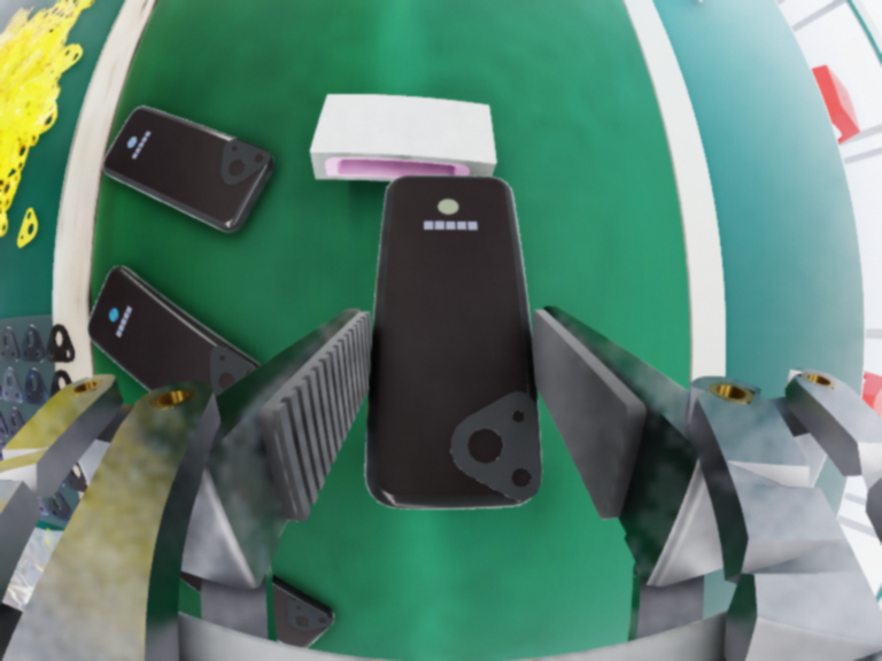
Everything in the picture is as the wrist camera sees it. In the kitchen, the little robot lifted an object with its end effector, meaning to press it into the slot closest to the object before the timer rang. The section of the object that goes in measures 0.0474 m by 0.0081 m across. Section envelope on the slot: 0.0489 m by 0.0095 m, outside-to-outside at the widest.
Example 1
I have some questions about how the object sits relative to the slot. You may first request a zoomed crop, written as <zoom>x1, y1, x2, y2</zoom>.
<zoom>170, 141, 690, 661</zoom>
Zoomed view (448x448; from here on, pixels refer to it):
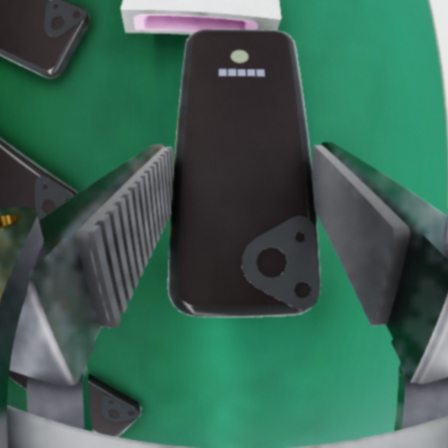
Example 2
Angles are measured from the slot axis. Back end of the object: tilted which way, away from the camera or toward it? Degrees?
Toward the camera, 5°
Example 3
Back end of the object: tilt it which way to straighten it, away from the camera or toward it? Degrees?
Away from the camera, 5°
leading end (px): (240, 33)
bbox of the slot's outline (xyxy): [143, 15, 249, 34]
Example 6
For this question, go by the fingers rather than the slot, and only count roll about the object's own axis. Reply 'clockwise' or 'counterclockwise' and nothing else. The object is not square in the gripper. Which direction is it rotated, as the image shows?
clockwise
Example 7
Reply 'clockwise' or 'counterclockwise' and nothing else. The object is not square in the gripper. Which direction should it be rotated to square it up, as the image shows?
counterclockwise
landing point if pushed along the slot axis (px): (239, 20)
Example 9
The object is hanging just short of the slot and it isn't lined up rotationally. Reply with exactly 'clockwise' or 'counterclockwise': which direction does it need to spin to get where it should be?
clockwise
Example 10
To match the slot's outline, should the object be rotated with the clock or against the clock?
with
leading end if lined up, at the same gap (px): (194, 36)
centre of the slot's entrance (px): (195, 23)
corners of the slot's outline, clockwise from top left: (143, 15), (249, 21), (245, 34), (144, 28)
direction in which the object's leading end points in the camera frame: [-0.01, -0.92, 0.40]
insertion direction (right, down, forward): [0.00, -0.95, 0.32]
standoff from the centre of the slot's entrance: 8 mm
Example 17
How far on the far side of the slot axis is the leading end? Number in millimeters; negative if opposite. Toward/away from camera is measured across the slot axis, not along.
-3
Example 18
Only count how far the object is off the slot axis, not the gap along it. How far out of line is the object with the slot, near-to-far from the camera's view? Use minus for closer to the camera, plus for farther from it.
-3 mm
